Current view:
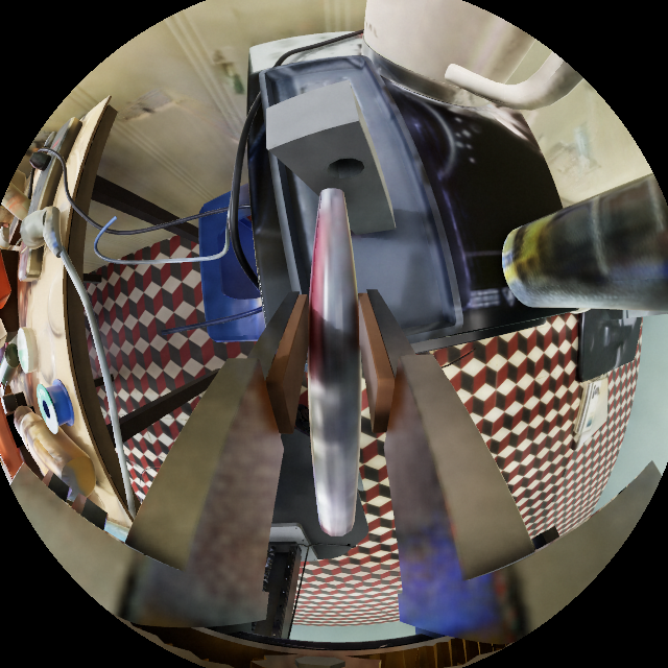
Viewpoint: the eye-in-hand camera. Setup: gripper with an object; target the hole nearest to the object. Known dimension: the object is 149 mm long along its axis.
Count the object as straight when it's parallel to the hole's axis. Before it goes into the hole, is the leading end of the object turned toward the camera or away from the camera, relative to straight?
toward
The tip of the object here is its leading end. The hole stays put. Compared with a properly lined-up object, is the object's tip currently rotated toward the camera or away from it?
The tip is rotated 5° toward the camera.
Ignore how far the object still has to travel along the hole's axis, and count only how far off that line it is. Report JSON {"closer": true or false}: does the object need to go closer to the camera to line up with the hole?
{"closer": true}
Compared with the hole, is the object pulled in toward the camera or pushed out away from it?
Pushed out
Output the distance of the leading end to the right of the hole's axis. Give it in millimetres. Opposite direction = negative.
-5.5
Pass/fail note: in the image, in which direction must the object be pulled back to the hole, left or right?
Right
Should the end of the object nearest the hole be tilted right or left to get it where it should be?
left
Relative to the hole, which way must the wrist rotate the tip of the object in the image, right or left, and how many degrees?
Left, 6 degrees
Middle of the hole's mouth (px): (345, 168)
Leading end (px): (332, 192)
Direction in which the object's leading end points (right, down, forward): [-0.01, -0.98, -0.19]
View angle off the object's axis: 68°
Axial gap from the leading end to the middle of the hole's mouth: 4.9 mm
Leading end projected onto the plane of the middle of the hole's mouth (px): (330, 180)
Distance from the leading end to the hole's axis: 8.7 mm
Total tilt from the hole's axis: 8°
